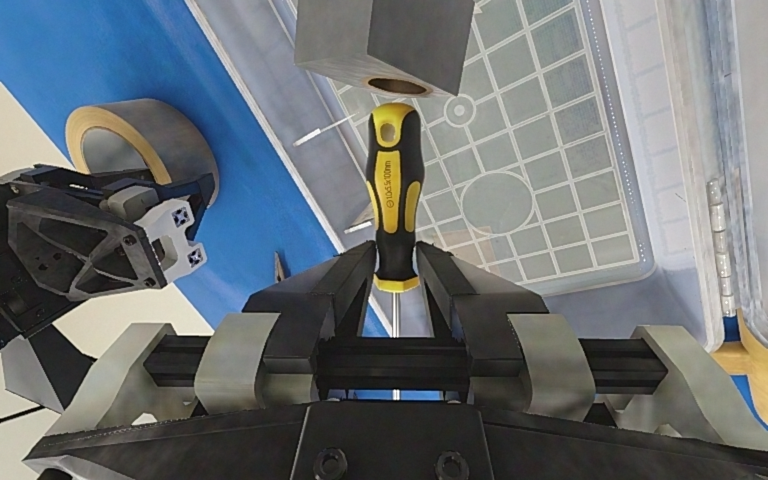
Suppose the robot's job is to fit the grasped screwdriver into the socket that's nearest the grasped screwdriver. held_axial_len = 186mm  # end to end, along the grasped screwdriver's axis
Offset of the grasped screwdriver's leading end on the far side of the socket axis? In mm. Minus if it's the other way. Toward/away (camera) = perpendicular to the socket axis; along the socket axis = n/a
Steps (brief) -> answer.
Leading end at x=394, y=103, socket at x=396, y=86
Gap along the axis ≈ 6.9 mm
Pushed straight in, it lands at x=396, y=86
Its miss has a component of 0.2 px toward the camera
Scale that way ≈ 0.51 px/mm
Offset = 0.2 / 0.51 = 0.4 mm
Final answer: -0.4
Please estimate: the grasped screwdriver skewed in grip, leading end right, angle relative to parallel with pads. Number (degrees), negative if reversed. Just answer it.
0
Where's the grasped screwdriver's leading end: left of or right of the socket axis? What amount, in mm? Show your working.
Leading end at x=394, y=103, socket at x=396, y=86
Gap along the axis ≈ 6.9 mm
Pushed straight in, it lands at x=396, y=86
Its miss has a component of 0.1 px left
Scale that way ≈ 2.25 px/mm
Offset = 0.1 / 2.25 = 0.0 mm
Final answer: 0.0 mm
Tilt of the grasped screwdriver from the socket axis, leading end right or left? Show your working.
Leading end at x=394, y=103
50 mm back along its center line: x=395, y=213
If it were straight, that would be at x=379, y=212
The difference has a component of 15.9 px right
At about 2.06 px/mm, that's 15.9 / 2.06 = 7.7 mm
Its tail end leans asin(7.7 / 50) = 9° that way, so its leading end points left
Final answer: Left
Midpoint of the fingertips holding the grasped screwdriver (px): x=395, y=246
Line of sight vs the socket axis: 78°
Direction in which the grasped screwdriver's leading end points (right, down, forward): [-0.01, -0.98, -0.21]
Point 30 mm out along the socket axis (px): x=387, y=155
